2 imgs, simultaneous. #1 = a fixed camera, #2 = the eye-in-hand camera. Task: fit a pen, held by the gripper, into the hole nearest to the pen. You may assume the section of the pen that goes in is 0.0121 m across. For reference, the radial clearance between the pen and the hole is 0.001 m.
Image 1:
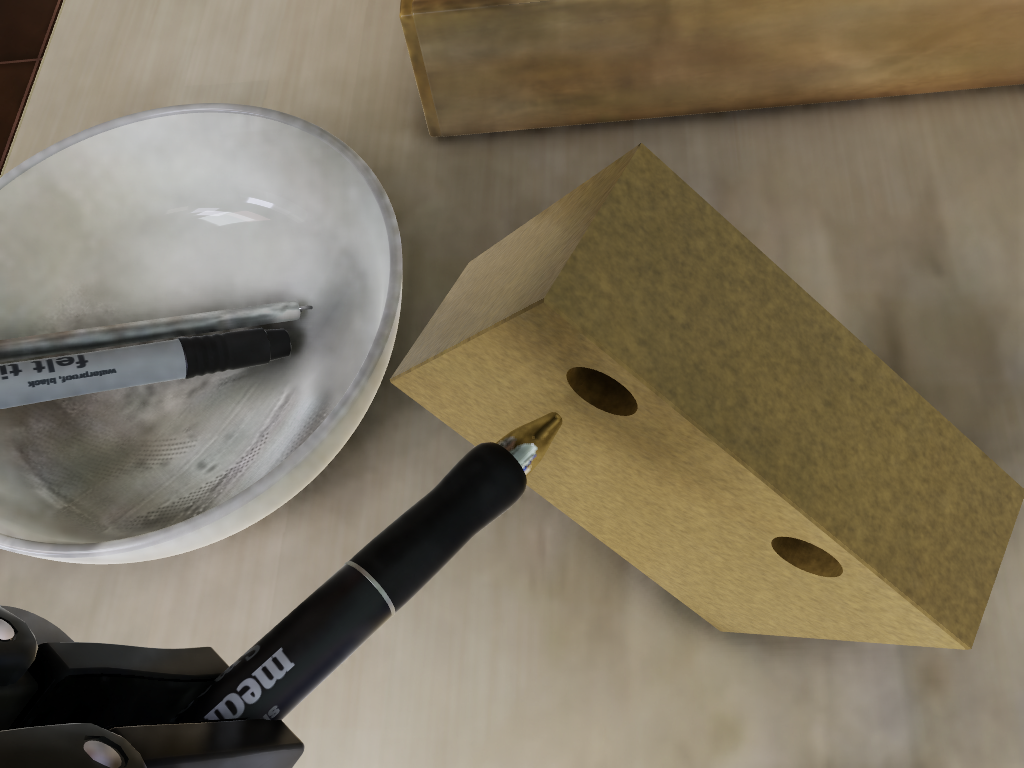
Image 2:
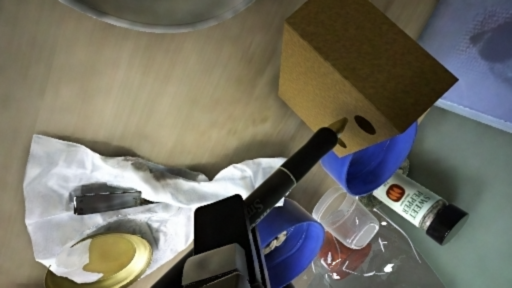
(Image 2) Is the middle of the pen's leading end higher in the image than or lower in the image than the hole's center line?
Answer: higher
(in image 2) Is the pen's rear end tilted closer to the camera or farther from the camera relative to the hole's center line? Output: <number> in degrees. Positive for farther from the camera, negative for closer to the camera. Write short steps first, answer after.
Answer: If it were straight, the pen would be seen about 69° from end-on
It's seen about 53° from end-on
Its rear end leans 69 - 53 = 16° closer to the camera, so its leading end points farther from the camera
=> -16
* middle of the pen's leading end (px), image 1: [557, 417]
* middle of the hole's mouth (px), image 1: [601, 391]
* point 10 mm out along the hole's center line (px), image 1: [575, 437]
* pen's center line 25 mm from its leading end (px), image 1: [462, 504]
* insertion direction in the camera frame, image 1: [0.48, -0.78, 0.39]
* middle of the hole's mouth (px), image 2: [364, 125]
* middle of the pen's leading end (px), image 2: [346, 119]
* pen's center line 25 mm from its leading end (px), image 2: [315, 148]
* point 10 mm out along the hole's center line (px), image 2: [351, 137]
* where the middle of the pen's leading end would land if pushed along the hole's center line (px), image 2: [353, 112]
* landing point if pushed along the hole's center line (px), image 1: [570, 394]
